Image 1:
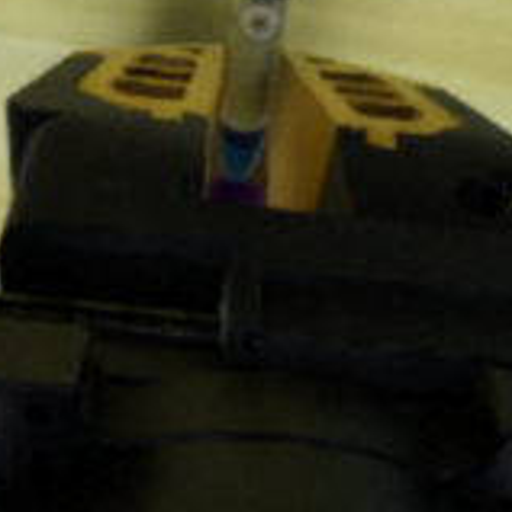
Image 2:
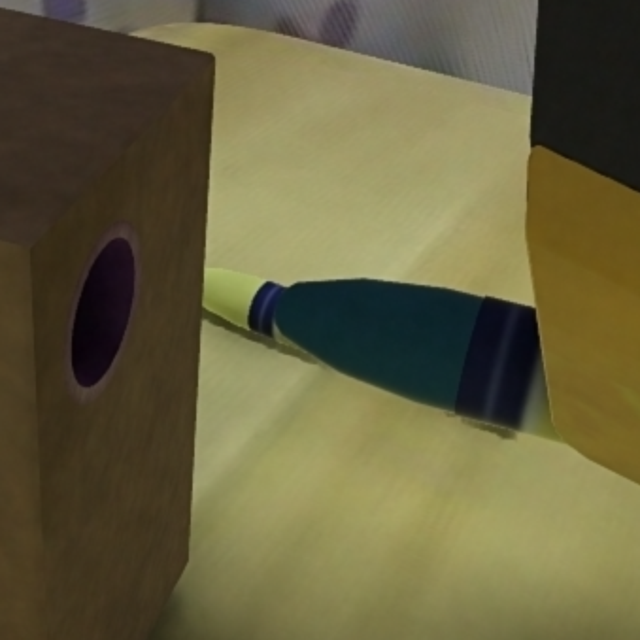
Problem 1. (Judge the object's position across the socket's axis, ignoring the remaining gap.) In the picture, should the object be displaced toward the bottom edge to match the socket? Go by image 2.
Yes
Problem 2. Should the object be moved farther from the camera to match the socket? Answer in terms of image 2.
Yes
